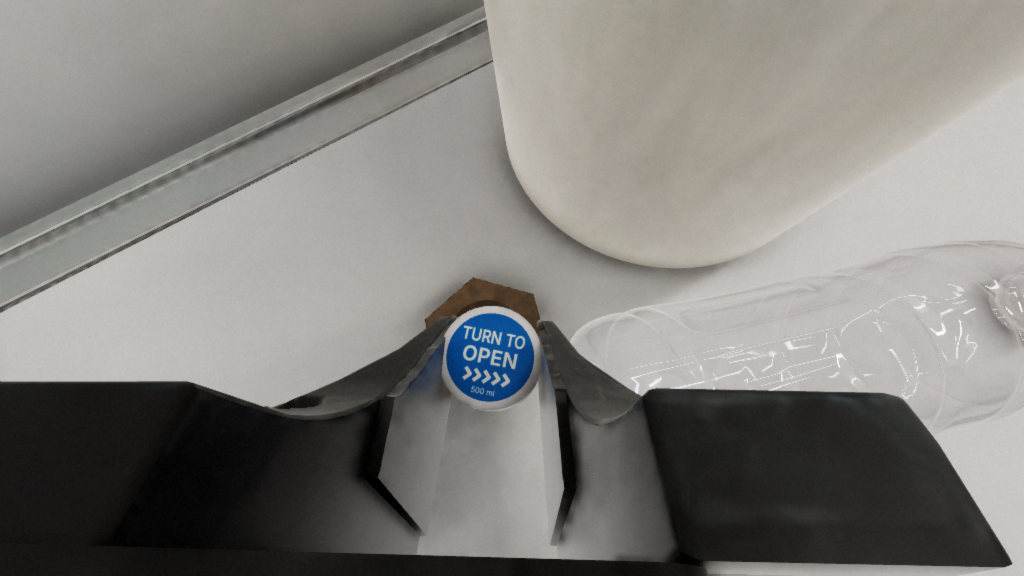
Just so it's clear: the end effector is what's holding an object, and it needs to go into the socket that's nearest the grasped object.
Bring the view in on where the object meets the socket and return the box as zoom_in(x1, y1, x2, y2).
zoom_in(380, 230, 630, 480)
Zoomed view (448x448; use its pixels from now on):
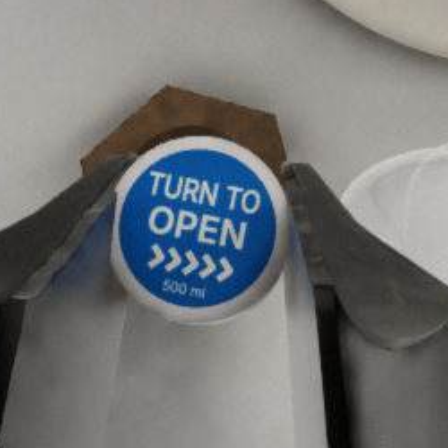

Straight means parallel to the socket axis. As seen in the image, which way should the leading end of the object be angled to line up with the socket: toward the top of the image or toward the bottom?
bottom

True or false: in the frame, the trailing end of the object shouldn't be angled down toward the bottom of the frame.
True

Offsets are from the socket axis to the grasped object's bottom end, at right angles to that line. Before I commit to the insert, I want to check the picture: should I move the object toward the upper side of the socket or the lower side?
Move it toward the upper side in the picture.

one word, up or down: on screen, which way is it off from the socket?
down
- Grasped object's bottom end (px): (204, 237)
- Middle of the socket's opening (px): (190, 192)
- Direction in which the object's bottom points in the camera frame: [0.03, 0.26, 0.96]

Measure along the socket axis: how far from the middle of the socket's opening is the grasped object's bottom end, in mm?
Hard to tell when looking along the axis: roughly 20 to 39 mm. A look from the side would settle it.
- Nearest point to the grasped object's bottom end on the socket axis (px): (175, 153)
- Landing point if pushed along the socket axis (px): (214, 261)
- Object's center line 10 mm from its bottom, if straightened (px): (201, 228)
